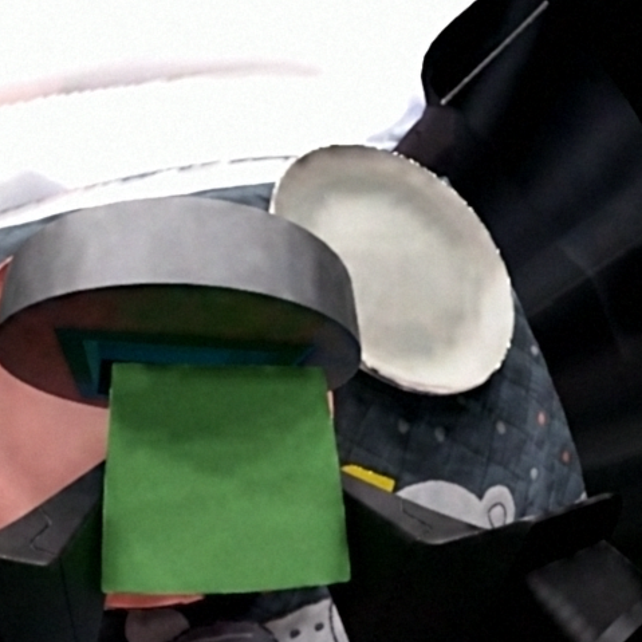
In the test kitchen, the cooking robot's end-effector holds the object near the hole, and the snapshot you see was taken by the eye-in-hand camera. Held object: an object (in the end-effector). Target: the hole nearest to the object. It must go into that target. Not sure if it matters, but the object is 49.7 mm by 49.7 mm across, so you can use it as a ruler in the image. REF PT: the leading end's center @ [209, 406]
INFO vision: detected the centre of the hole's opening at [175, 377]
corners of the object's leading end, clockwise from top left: [112, 360], [324, 365], [273, 435], [125, 434]
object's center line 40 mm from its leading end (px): [214, 552]
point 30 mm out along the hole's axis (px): [172, 478]
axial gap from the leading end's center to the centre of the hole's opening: 1.01 cm
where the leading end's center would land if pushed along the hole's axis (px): [209, 371]
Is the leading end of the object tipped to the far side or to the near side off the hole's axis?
far side
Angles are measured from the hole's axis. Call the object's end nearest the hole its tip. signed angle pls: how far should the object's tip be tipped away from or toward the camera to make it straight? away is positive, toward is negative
-9.5°
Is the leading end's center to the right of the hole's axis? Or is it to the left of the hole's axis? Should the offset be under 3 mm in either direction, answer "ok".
right
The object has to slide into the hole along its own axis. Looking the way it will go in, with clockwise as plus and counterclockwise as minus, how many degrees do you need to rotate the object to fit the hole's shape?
+3.5°
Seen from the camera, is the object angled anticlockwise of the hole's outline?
Yes
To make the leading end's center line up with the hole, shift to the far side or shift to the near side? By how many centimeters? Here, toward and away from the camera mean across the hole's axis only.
far side, 0.57 cm
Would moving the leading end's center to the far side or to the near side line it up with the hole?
far side
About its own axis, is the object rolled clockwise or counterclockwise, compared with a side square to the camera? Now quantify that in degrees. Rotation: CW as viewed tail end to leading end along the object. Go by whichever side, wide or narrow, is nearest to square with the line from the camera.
clockwise, 7.6 deg
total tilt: 9.7 deg
